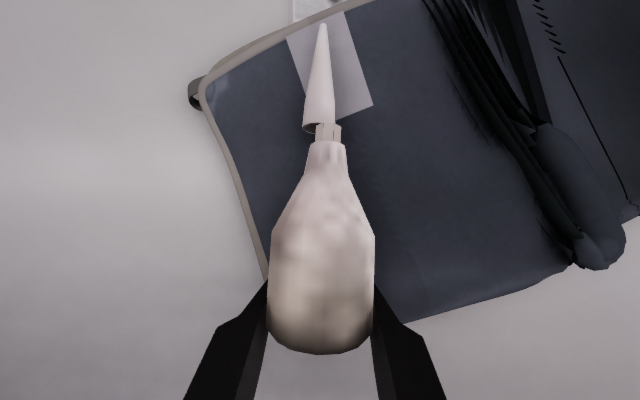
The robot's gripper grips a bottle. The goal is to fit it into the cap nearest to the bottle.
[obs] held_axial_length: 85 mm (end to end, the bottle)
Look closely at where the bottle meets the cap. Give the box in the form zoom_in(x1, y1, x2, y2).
zoom_in(260, 70, 390, 200)
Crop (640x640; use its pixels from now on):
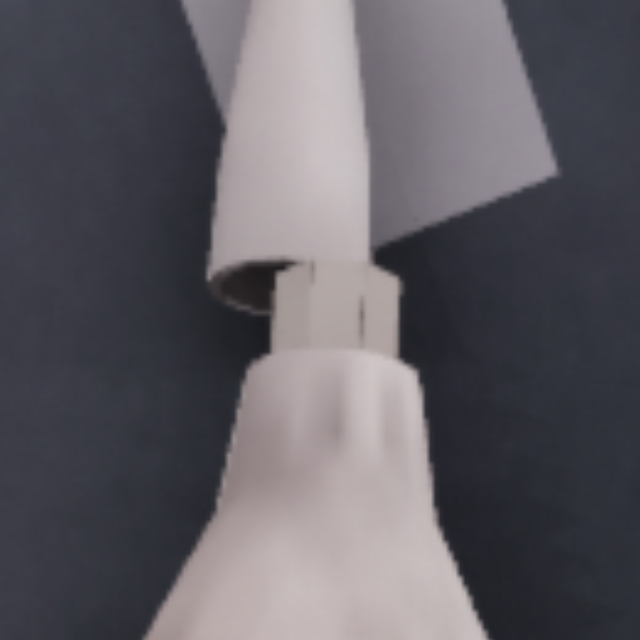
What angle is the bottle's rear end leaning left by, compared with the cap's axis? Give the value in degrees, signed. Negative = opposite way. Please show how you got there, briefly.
Leading end at (337, 287)
30 mm back along its center line: (320, 611)
If it were straight, that would be at (323, 613)
The difference has a component of 3.5 px left
At about 11.17 px/mm, that's 3.5 / 11.17 = 0.3 mm
Its rear end leans asin(0.3 / 30) = 1° that way, so its leading end points right
So: 1
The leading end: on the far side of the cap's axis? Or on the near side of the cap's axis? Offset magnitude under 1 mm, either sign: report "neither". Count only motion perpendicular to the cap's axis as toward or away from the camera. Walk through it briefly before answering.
Leading end at (337, 287), cap at (288, 290)
Gap along the axis ≈ 1.6 mm
Pushed straight in, it lands at (338, 269)
Its miss has a component of 22.4 px to the near side
Scale that way ≈ 3.95 px/mm
Offset = 22.4 / 3.95 = 5.7 mm
So: near side
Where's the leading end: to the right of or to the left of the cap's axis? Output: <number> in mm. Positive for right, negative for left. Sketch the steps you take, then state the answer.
Leading end at (337, 287), cap at (288, 290)
Gap along the axis ≈ 1.6 mm
Pushed straight in, it lands at (338, 269)
Its miss has a component of 48.5 px right
Scale that way ≈ 10.61 px/mm
Offset = 48.5 / 10.61 = 4.6 mm
So: 4.6
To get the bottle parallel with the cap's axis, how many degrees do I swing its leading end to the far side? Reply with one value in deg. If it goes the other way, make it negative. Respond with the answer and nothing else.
-4
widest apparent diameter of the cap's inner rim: 138 px
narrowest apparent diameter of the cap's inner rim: 50 px
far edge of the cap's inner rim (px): (289, 313)
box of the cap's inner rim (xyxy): [220, 263, 357, 313]
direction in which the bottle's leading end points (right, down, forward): [0.05, -0.99, 0.10]
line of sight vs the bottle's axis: 66 degrees
